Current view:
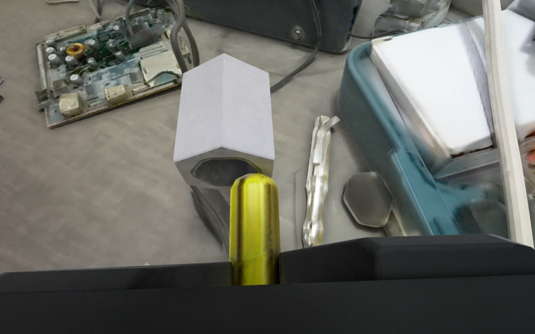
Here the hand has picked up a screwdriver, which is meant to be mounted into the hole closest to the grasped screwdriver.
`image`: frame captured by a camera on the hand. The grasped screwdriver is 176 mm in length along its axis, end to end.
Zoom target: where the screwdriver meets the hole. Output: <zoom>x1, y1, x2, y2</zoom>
<zoom>120, 100, 340, 320</zoom>
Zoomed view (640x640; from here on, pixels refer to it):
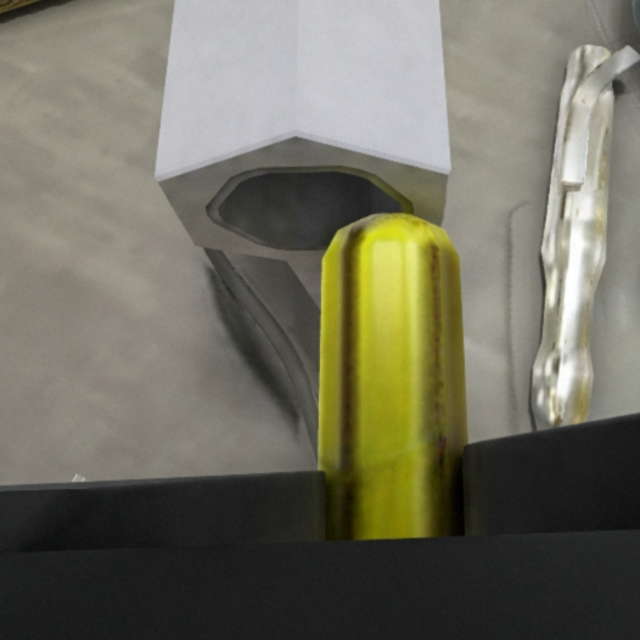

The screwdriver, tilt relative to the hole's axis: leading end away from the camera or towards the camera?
towards

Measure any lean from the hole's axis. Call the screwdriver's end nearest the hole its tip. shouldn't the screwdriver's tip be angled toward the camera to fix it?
no

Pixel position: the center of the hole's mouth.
(312,213)

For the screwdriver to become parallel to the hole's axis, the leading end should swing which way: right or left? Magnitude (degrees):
0°

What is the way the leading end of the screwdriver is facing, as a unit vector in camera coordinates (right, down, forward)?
[-0.04, -0.97, 0.22]

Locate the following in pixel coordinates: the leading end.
(389,218)

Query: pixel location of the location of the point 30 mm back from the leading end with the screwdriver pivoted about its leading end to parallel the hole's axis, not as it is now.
(396,435)

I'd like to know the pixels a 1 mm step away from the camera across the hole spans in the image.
3.0

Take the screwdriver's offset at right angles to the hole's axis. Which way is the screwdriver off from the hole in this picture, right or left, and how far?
Right, 11 mm

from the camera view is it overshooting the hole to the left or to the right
to the right

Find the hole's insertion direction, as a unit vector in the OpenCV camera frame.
[-0.05, -0.90, 0.44]

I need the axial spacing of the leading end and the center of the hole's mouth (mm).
1 mm

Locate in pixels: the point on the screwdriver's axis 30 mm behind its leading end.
(395,437)
